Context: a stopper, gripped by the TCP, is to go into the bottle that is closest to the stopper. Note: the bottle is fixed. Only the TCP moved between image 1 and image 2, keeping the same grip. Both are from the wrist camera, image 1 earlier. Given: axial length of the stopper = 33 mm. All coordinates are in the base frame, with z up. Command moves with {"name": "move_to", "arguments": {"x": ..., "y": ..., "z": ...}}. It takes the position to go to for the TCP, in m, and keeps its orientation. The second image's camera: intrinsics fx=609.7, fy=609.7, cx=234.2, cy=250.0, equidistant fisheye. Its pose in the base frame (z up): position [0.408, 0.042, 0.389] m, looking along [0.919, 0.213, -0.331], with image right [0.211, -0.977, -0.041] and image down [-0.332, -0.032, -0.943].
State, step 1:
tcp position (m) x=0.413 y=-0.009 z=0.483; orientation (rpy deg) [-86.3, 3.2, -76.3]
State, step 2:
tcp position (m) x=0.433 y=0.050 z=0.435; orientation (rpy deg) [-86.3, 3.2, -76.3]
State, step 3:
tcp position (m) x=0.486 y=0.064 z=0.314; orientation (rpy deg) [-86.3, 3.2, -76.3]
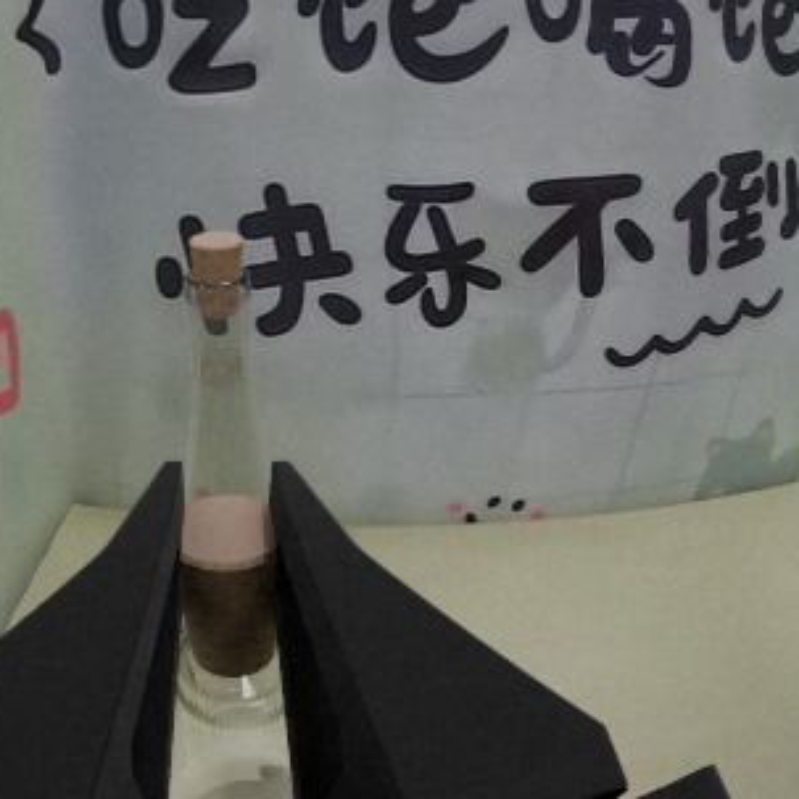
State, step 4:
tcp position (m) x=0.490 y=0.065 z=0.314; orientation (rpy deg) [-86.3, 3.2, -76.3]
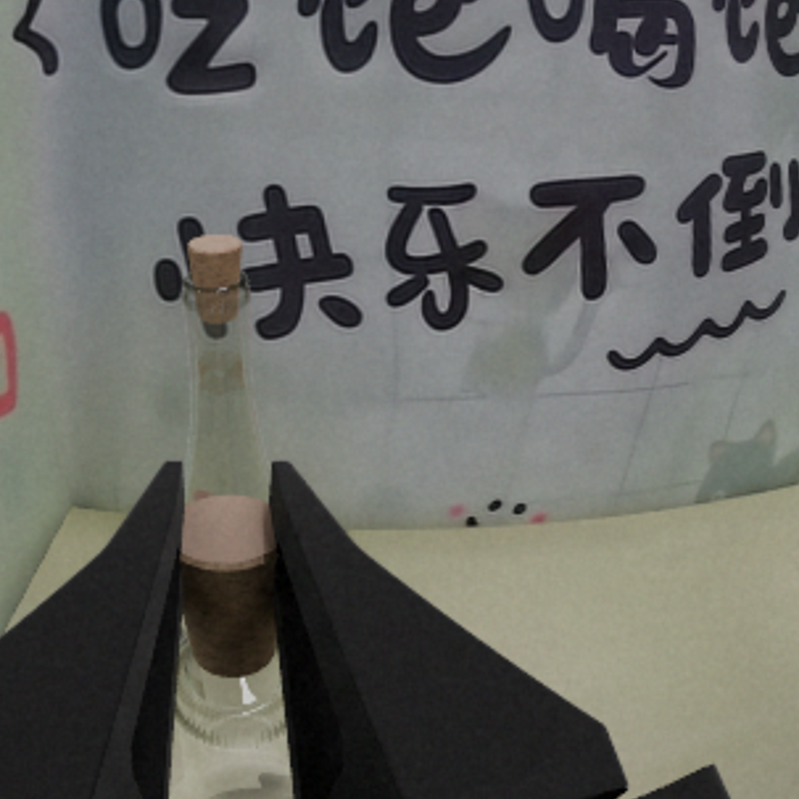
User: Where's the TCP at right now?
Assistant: x=0.490 y=0.065 z=0.314
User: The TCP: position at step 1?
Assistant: x=0.413 y=-0.009 z=0.483
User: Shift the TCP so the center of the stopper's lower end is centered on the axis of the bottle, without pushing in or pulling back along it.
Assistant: {"name": "move_to", "arguments": {"x": 0.490, "y": 0.065, "z": 0.314}}
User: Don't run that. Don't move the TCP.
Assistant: {"name": "move_to", "arguments": {"x": 0.490, "y": 0.065, "z": 0.314}}
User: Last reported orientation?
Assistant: [-86.3, 3.2, -76.3]
